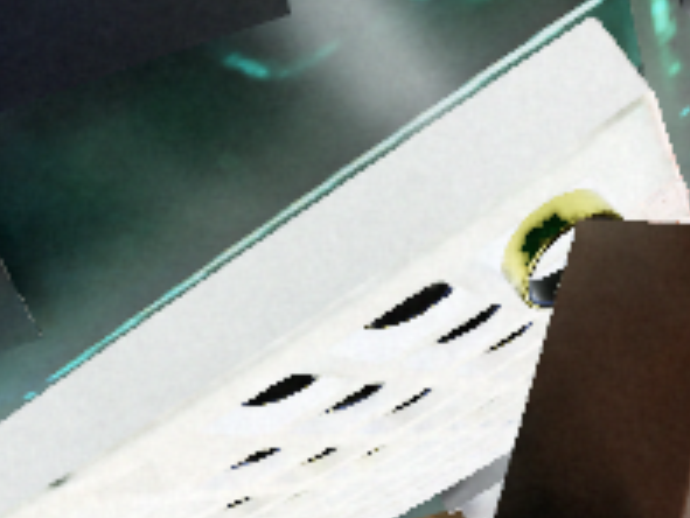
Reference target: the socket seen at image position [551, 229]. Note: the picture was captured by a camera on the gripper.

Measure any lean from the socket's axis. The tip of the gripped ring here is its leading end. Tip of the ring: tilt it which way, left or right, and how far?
8° to the right

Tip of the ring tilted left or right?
Left

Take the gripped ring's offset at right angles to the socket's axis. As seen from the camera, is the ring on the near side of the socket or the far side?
near

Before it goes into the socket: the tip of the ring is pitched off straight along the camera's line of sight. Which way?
Away from the lens
